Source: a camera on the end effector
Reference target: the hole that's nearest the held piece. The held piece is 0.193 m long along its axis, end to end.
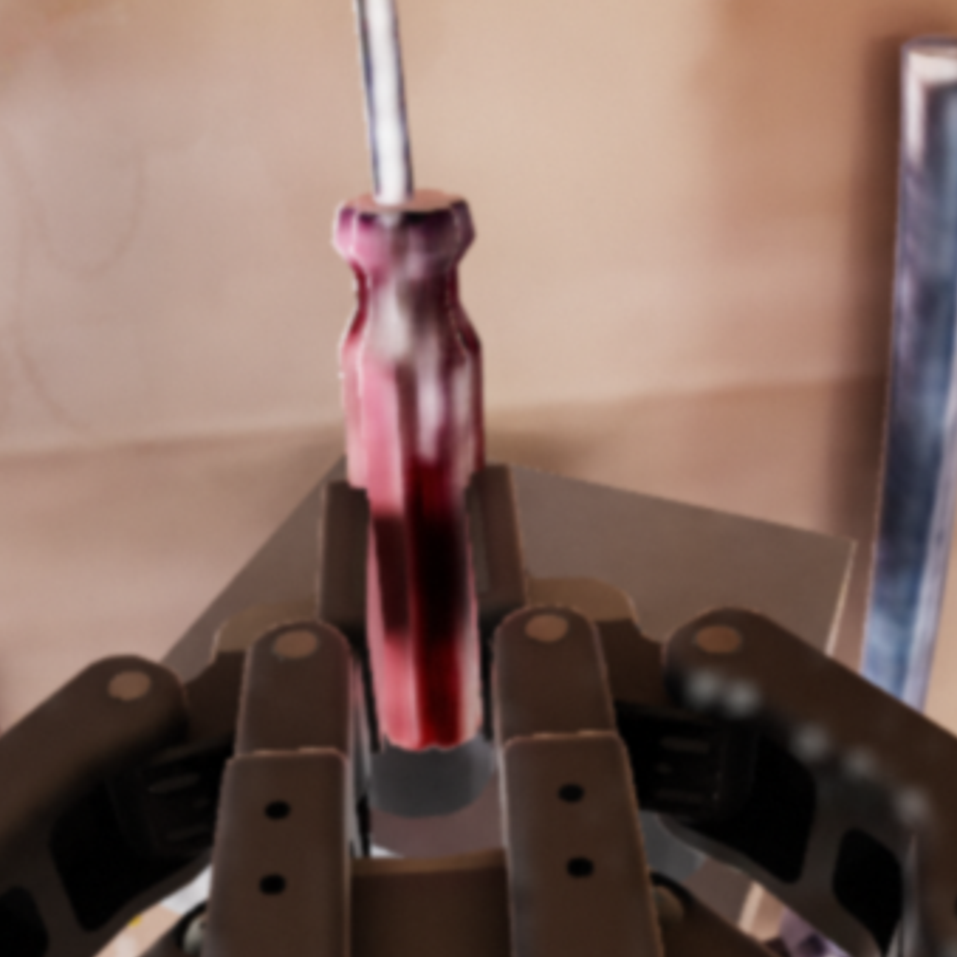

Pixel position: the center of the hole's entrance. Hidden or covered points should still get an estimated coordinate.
[422, 763]
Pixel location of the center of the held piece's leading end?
[430, 725]
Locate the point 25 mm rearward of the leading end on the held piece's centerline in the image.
[422, 591]
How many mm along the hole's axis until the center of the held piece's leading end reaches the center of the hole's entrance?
3.0 mm
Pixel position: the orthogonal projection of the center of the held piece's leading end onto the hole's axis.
[421, 750]
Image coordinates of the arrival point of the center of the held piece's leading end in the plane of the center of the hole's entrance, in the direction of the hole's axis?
[431, 737]
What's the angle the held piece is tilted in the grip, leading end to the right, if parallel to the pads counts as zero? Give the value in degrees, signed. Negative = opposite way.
-1
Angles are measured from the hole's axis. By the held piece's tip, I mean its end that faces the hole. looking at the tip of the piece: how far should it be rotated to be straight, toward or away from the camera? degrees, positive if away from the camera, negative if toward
+11°
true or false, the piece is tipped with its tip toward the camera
true
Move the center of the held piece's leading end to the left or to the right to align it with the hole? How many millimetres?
1.9 mm left
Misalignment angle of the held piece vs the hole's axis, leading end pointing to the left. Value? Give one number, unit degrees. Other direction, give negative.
+1
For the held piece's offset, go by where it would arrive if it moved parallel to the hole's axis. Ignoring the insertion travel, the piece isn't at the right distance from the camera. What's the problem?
It's too far from the camera.
